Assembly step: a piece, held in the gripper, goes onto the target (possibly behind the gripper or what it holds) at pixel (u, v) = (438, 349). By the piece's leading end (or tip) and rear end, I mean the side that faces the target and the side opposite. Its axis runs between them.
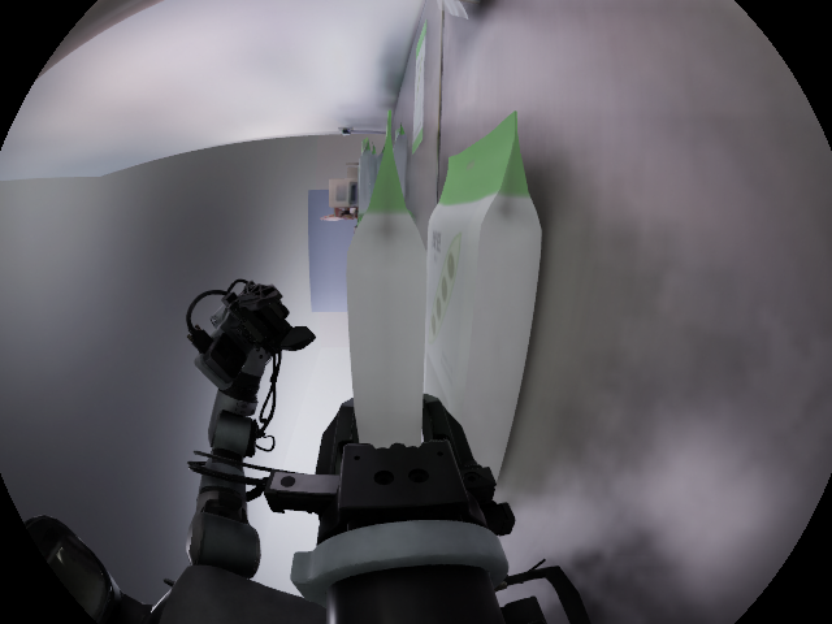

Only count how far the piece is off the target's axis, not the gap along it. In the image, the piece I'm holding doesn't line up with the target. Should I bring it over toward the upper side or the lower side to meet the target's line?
upper
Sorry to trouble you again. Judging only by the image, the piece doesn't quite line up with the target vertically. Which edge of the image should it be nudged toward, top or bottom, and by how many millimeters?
Top, 19.6 mm
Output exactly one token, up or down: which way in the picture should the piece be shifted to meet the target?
up
